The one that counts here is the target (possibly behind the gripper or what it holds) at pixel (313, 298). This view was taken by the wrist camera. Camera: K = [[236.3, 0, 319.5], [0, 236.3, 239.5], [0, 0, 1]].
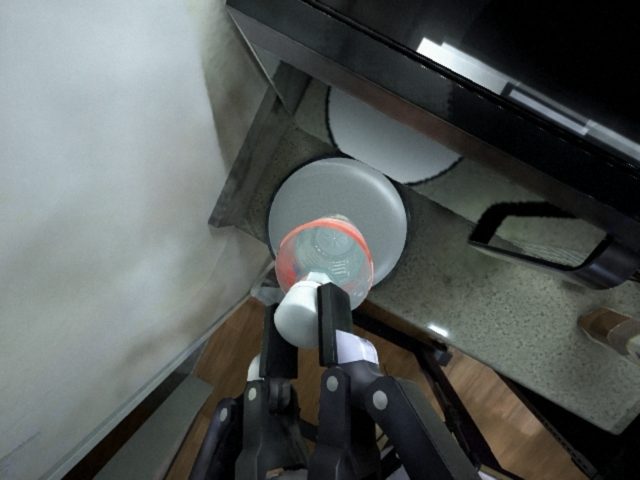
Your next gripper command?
Tilt the gripped cap's rear end 7.2° right and 18.0° towards the camera, pivoting on its leading end. Then slide it straight on.

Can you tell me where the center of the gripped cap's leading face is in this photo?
(312, 303)

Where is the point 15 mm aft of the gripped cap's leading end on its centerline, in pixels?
(302, 320)

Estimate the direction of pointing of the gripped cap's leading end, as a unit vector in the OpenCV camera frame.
[0.30, -0.38, 0.87]

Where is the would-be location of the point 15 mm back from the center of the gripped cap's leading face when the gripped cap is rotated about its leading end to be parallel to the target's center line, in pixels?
(308, 314)

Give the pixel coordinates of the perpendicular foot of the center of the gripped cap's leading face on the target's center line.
(311, 303)

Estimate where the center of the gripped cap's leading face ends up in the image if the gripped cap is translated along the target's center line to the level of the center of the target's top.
(314, 297)

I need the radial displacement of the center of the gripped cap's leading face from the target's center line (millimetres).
0.5
